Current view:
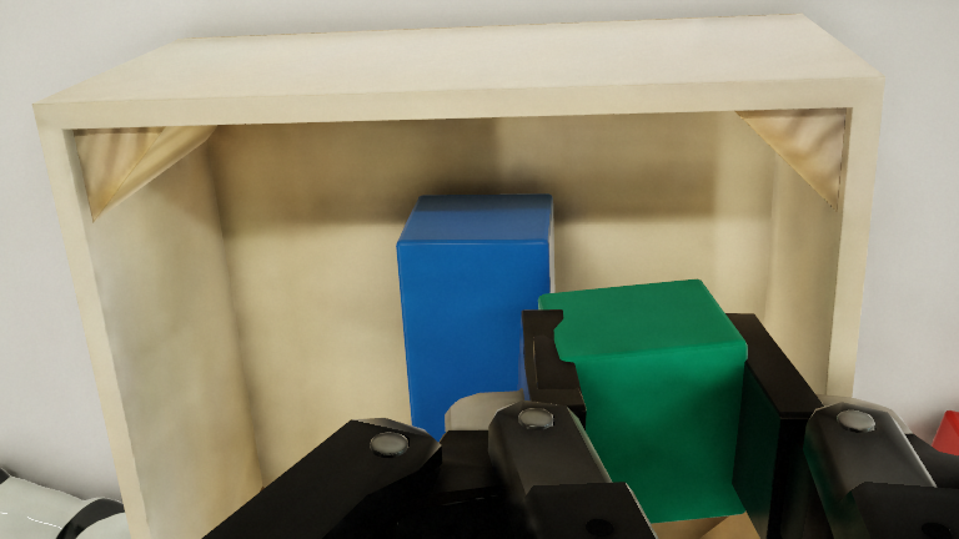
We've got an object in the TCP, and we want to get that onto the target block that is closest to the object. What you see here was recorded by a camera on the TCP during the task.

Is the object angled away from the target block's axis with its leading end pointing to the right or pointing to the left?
left
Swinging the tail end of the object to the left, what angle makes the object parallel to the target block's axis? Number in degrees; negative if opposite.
9
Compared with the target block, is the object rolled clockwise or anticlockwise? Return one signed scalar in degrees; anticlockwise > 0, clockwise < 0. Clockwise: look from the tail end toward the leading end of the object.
2
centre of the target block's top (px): [478, 381]
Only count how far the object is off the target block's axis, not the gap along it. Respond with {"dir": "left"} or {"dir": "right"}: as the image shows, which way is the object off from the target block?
{"dir": "right"}
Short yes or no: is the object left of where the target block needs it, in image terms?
No
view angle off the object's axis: 27°
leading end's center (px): [623, 363]
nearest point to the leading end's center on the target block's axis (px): [470, 415]
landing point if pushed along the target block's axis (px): [622, 331]
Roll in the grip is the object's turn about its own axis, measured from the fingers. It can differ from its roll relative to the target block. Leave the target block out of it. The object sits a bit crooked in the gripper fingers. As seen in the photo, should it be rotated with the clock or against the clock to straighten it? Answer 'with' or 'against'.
with
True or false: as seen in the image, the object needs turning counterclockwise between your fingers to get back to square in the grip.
False
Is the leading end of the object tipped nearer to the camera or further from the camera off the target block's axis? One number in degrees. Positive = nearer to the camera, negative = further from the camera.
-4
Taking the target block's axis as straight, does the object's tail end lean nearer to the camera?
yes
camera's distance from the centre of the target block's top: 19.9 cm
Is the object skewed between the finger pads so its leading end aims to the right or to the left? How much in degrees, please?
left, 1°
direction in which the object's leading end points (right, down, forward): [-0.04, -0.33, 0.94]
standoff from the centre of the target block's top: 0.0130 m
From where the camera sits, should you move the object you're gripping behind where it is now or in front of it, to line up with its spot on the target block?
Behind
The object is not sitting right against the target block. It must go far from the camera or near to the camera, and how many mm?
Far from the camera, by 14.9 mm.
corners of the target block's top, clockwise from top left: [392, 241], [548, 240], [556, 508], [417, 504]
